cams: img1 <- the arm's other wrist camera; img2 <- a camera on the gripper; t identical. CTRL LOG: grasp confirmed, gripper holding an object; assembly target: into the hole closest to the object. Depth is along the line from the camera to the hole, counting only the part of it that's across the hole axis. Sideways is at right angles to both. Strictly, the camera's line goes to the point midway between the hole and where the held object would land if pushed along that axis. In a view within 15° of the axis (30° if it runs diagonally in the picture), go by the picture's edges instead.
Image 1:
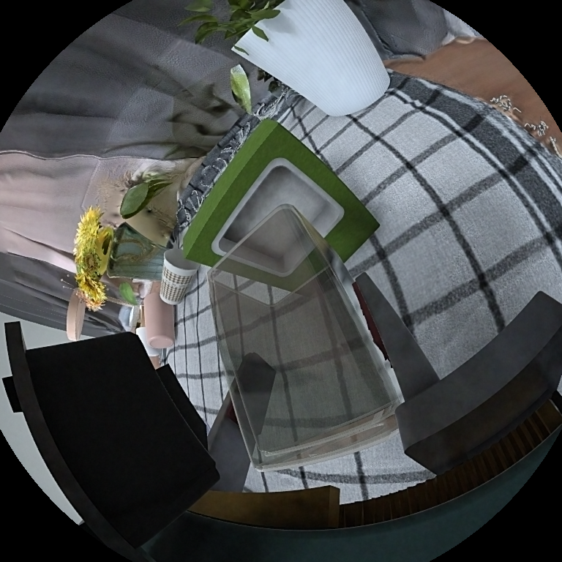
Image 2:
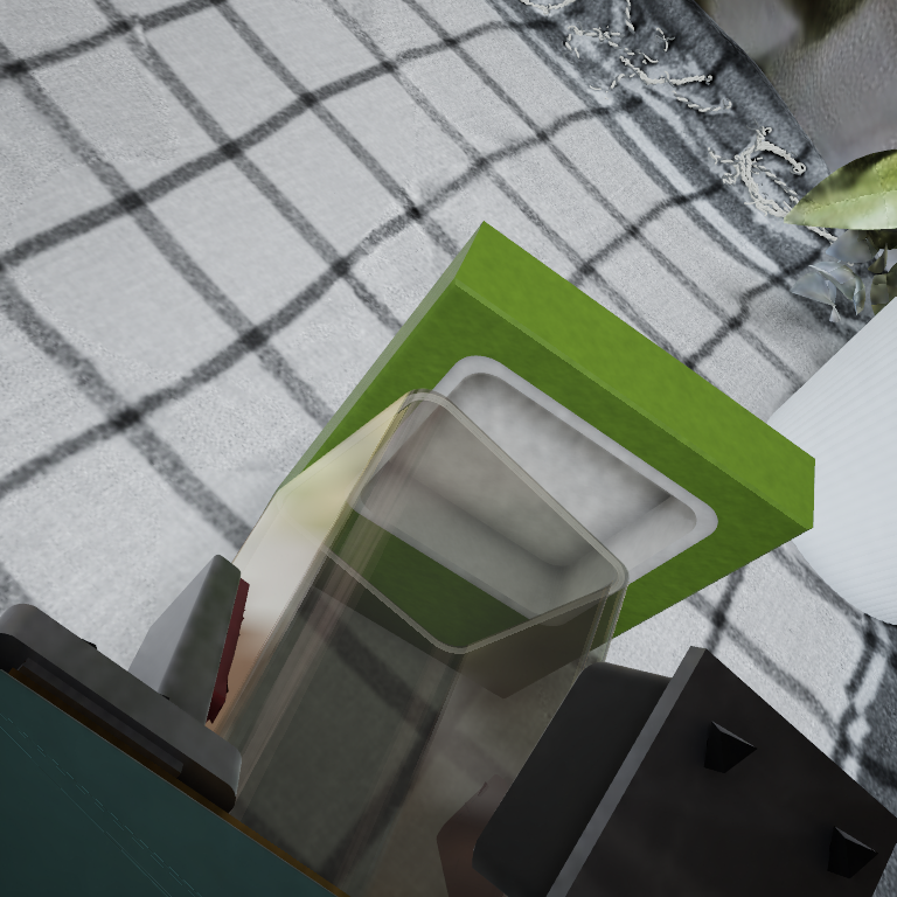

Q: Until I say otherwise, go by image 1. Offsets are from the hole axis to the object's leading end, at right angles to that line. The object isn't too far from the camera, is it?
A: Yes, it is.
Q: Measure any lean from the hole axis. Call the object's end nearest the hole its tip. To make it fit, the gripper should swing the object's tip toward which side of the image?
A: Left
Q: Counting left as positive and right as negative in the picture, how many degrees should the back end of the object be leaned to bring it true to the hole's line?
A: -4°
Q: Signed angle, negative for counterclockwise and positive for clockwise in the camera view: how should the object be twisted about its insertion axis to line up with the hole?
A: -10°
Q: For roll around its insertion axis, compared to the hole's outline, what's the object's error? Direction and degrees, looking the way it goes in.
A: Clockwise 10°
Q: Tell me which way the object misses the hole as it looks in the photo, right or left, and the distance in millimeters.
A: Left, 14 millimeters
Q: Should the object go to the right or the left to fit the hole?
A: It should go to the right.
